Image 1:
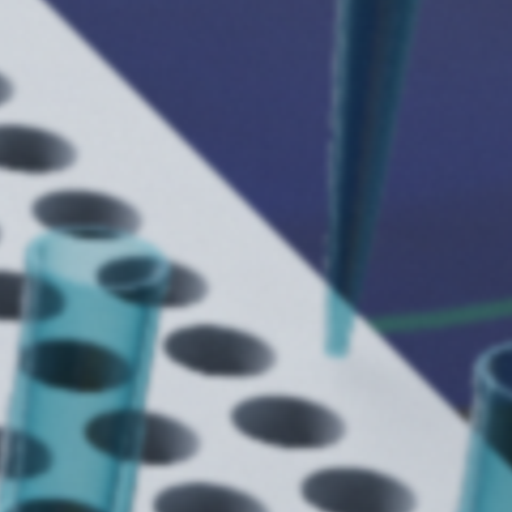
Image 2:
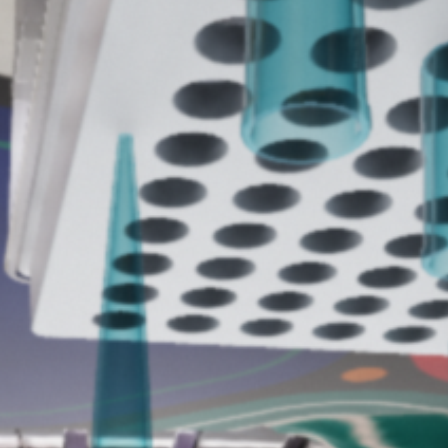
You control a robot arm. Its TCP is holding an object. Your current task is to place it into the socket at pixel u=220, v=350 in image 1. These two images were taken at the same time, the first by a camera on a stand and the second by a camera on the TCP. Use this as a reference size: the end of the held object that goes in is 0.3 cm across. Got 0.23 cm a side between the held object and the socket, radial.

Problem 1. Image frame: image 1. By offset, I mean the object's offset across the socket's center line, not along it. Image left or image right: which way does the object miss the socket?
Image right
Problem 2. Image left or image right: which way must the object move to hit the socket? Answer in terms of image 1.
Image left
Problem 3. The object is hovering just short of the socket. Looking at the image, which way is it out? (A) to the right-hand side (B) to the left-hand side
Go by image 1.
A
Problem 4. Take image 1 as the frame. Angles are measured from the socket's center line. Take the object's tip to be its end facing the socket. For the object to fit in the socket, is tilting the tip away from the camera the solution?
Yes
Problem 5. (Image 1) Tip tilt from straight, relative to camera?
2° toward the camera.
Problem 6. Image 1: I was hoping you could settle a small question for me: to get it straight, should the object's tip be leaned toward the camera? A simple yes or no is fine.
No
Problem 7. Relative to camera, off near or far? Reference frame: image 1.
Far
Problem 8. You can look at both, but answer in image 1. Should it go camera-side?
Yes.
